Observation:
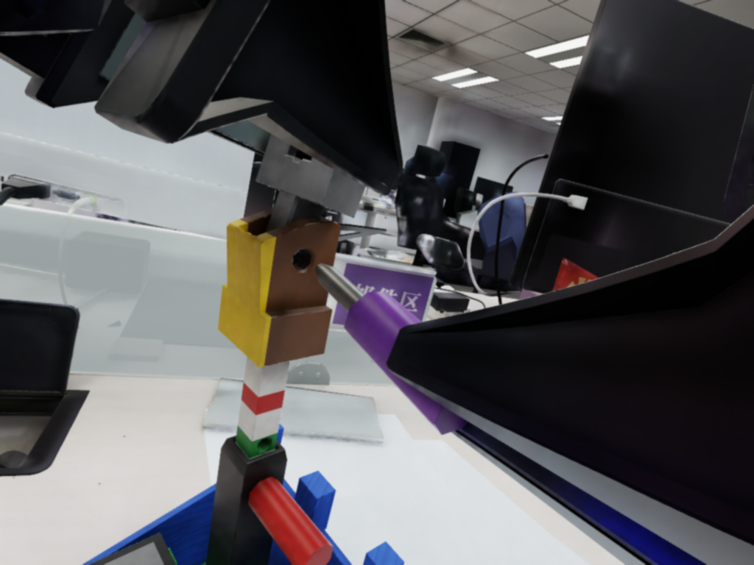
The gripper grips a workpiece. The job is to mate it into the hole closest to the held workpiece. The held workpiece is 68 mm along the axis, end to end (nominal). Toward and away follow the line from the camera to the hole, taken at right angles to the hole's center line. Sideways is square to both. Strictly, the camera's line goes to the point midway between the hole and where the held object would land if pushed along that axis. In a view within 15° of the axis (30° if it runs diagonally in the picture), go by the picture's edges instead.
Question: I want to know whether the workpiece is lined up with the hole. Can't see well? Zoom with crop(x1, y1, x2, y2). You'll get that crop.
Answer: crop(220, 210, 370, 360)
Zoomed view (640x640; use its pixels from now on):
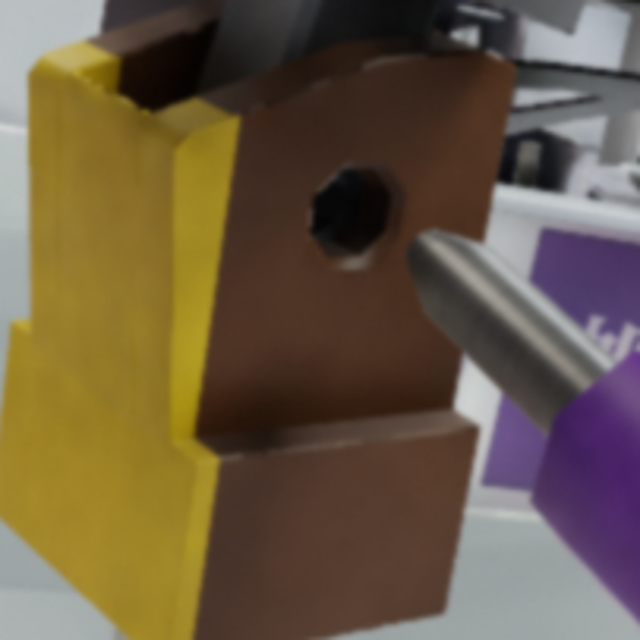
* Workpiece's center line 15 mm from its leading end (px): (523, 342)
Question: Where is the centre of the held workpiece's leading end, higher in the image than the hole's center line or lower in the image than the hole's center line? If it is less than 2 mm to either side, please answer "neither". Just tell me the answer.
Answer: neither
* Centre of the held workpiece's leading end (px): (426, 250)
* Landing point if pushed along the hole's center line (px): (351, 210)
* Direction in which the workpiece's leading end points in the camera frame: [-0.55, -0.46, 0.70]
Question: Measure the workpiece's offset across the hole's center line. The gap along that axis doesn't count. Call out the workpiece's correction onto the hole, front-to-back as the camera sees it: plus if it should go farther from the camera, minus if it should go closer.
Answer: +1 mm
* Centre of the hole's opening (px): (356, 216)
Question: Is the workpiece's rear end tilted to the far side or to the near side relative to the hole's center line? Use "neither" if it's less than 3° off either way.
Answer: Near side
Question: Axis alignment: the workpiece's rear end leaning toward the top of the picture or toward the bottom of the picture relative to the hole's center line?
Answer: Down
